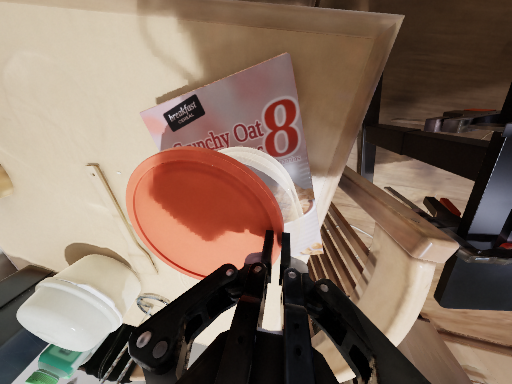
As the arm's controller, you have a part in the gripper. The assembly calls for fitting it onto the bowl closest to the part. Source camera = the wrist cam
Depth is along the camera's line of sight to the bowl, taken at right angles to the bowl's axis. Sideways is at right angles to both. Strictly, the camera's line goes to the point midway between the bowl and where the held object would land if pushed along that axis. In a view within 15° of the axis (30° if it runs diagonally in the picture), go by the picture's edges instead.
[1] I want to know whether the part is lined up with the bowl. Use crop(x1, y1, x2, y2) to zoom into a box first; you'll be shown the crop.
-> crop(120, 80, 410, 370)
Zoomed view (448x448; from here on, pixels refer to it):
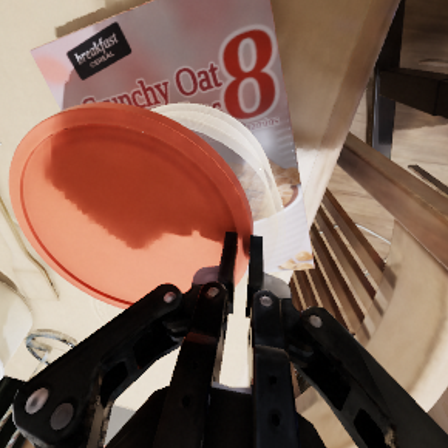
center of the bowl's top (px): (168, 229)
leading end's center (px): (131, 224)
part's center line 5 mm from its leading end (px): (128, 229)
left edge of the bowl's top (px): (64, 172)
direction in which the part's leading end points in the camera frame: [0.17, -0.45, 0.88]
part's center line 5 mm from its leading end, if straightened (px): (128, 229)
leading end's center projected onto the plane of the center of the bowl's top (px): (133, 222)

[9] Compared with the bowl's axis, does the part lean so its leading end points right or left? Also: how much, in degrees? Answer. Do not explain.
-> 1° right

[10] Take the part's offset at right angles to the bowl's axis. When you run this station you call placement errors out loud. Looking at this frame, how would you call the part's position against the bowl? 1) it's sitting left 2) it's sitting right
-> 1

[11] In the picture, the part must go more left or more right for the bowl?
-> More right
